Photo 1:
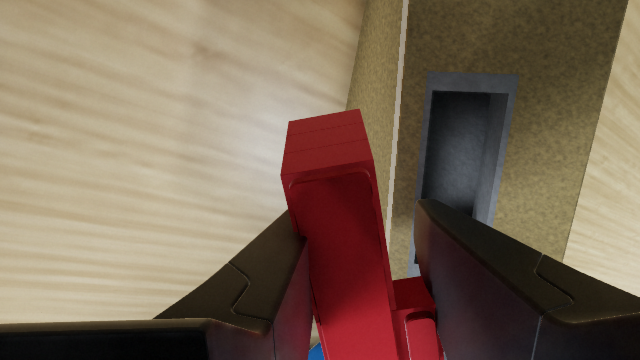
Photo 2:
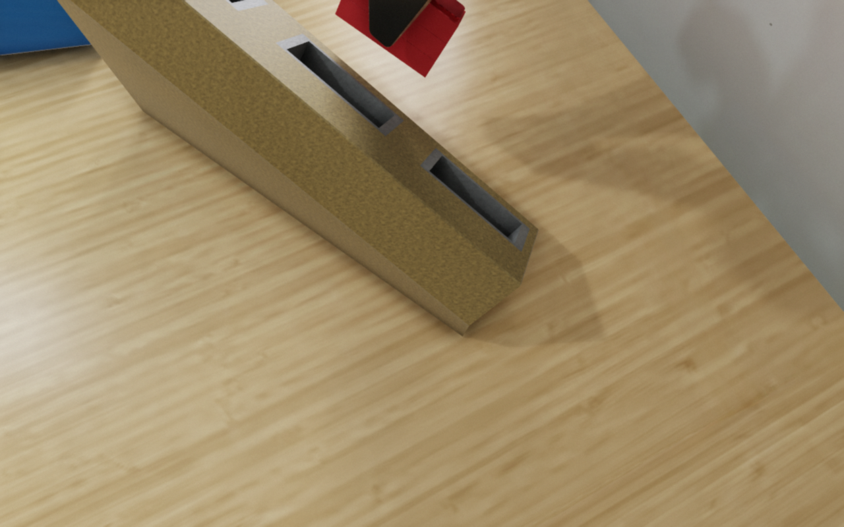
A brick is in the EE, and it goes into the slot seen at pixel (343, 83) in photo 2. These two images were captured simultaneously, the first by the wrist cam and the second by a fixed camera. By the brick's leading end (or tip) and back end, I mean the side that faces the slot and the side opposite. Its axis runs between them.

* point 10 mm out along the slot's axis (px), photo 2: (353, 65)
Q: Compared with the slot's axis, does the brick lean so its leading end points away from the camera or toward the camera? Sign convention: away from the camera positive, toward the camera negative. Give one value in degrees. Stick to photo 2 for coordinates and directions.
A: 7
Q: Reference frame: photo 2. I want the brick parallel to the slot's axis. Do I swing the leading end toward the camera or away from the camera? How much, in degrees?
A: toward, 7°
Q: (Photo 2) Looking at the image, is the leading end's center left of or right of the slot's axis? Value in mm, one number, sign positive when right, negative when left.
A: 6.8
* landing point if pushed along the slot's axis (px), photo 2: (370, 67)
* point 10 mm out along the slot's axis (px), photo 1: (462, 203)
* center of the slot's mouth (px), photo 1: (457, 185)
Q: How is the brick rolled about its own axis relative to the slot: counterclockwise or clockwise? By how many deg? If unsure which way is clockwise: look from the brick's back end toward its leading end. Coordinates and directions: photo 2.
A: counterclockwise, 11°
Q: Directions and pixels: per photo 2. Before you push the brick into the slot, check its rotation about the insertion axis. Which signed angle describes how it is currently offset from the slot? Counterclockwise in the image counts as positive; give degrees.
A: +11°
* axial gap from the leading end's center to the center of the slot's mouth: 16.1 mm
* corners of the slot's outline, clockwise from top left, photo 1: (432, 90), (509, 93), (479, 268), (414, 263)
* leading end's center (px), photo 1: (342, 209)
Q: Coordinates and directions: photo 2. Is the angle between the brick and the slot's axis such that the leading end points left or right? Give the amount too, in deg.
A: right, 2°
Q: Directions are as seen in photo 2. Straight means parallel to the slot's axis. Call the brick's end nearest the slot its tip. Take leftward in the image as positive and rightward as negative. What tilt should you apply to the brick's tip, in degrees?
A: 2°
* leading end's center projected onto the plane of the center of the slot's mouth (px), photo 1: (346, 181)
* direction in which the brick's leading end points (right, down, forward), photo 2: [-0.49, 0.48, 0.73]
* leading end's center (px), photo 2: (386, 39)
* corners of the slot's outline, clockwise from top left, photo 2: (286, 49), (308, 41), (395, 115), (378, 127)
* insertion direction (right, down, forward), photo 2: [-0.54, 0.55, 0.64]
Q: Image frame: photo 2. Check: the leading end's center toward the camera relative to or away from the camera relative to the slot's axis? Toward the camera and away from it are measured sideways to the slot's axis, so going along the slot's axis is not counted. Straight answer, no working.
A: away
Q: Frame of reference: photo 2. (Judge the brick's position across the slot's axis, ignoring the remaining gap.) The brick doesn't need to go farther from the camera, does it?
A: No, it doesn't.
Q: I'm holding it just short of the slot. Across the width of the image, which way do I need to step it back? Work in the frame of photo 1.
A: To the right.
